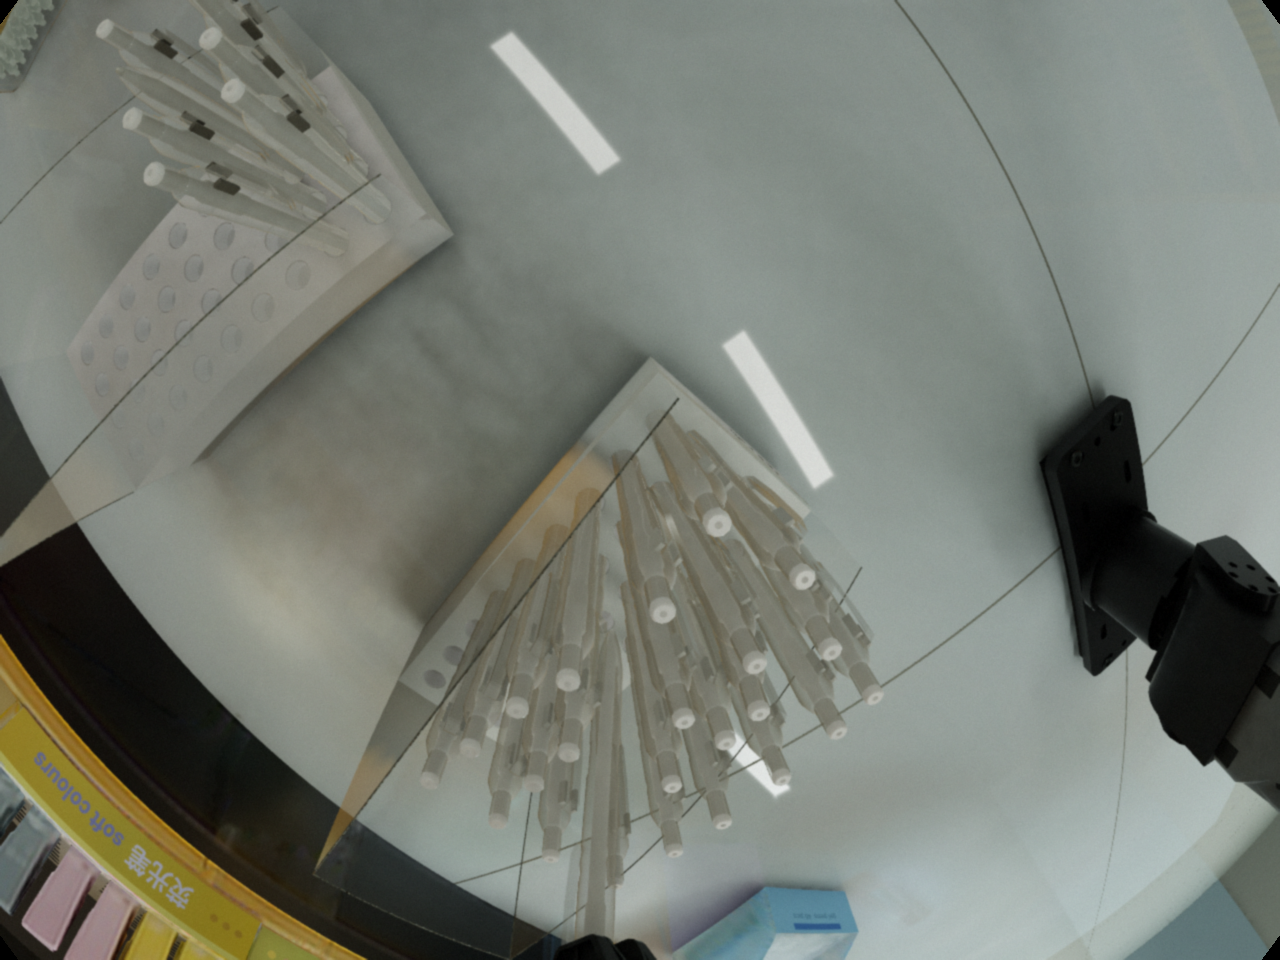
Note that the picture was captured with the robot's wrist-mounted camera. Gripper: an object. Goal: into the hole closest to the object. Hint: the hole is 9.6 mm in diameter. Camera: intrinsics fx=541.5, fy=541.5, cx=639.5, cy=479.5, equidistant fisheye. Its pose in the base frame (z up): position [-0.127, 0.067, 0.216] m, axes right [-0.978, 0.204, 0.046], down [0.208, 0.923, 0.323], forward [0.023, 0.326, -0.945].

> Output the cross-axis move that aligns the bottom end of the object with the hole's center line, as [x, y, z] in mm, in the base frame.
[5.0, 3.3, 0.0]
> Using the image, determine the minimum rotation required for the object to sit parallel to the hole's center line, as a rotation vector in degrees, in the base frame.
[8, -5, 0]
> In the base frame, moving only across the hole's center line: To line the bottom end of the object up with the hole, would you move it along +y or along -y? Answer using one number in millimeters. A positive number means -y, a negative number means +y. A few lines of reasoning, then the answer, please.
Move right ≈ -4.1 mm, along [-0.97, 0.24, 0.00]
Move farther from the camera ≈ 4.4 mm, along [0.24, 0.97, 0.00]
y: -4.1 × 0.24 + 4.4 × 0.97 = 3.3 mm
So: -3.3
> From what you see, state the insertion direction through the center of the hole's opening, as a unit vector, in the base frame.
[0.00, 0.00, -1.00]
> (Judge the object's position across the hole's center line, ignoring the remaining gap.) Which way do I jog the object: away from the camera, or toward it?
away
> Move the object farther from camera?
Yes
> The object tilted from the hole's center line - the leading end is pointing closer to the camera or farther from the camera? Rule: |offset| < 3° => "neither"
closer
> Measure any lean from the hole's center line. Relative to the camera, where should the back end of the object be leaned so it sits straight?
Toward the camera
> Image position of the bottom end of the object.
[611, 629]
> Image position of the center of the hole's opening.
[601, 622]
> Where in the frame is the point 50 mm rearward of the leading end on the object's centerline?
[604, 743]
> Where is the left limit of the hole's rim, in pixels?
[588, 621]
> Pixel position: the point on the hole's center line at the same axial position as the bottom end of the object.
[600, 638]
